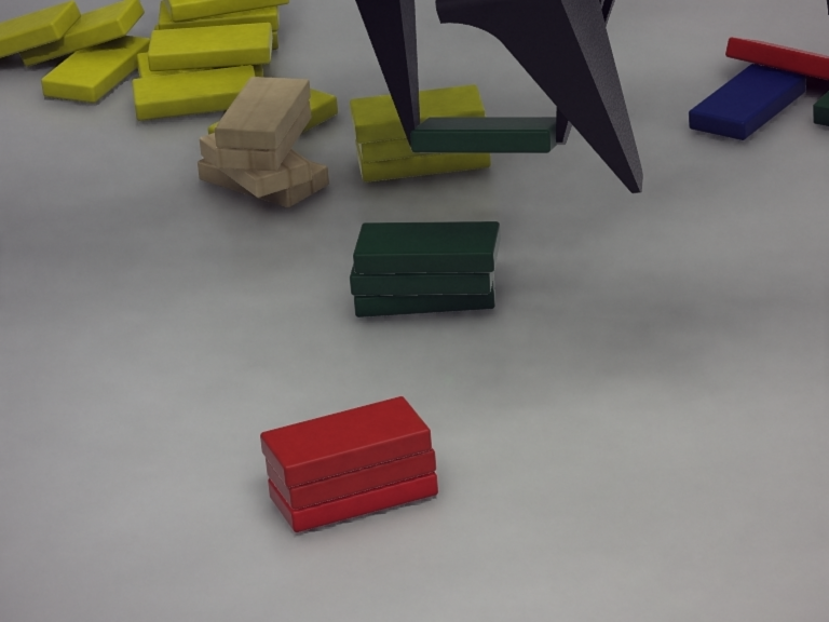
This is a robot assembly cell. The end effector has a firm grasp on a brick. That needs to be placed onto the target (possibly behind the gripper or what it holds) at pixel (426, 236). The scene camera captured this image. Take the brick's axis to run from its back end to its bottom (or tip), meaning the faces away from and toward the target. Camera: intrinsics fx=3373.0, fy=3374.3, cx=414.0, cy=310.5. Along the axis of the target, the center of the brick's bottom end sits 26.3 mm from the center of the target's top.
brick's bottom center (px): [488, 146]
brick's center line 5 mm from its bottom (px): [487, 129]
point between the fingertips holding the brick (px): [488, 146]
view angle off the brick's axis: 79°
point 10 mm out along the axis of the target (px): [424, 207]
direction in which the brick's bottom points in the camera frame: [0.05, 0.97, 0.24]
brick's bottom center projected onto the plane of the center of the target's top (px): [493, 225]
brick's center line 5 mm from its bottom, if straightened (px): [487, 131]
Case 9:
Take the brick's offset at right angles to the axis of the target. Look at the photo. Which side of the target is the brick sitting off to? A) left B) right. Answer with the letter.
B
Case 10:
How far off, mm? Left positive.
-20 mm
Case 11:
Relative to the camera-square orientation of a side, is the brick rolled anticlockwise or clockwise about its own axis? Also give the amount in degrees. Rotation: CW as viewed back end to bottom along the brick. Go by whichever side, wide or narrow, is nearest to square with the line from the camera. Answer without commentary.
clockwise, 14°
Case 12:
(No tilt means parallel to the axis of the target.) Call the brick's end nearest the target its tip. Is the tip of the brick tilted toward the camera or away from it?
toward
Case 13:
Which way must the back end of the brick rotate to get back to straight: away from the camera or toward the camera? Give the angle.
Toward the camera, 14°
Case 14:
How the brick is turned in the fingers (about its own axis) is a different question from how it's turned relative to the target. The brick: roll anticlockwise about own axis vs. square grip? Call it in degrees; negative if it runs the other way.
-7
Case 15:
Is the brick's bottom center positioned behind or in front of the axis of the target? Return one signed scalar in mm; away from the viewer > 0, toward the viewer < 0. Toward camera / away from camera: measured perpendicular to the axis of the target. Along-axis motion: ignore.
4
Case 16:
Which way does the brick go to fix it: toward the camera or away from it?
Toward the camera, 4 mm.
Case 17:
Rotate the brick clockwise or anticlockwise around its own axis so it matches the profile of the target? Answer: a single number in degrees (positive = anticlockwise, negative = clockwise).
7
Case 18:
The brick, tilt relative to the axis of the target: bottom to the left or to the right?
left
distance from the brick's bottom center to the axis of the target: 21 mm
